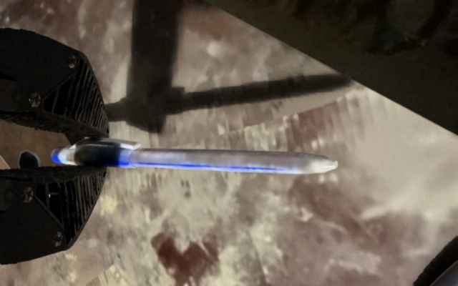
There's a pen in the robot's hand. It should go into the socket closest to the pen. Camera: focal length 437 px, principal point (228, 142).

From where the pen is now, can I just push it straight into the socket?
No. Tilt the pen's back end 12.6° up in the image and 10.6° away from the camera, pivoting on its leading end. Shift the pen 0.12 cm up in the image and 0.26 cm toward the camera. Then guide it straight in.
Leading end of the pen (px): (57, 154)
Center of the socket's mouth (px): (29, 162)
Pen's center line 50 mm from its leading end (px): (122, 157)
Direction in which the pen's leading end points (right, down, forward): [-0.79, -0.01, 0.61]
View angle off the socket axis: 35.5°
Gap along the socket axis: 1.90 cm
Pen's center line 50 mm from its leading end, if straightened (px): (129, 126)
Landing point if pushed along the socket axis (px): (34, 163)
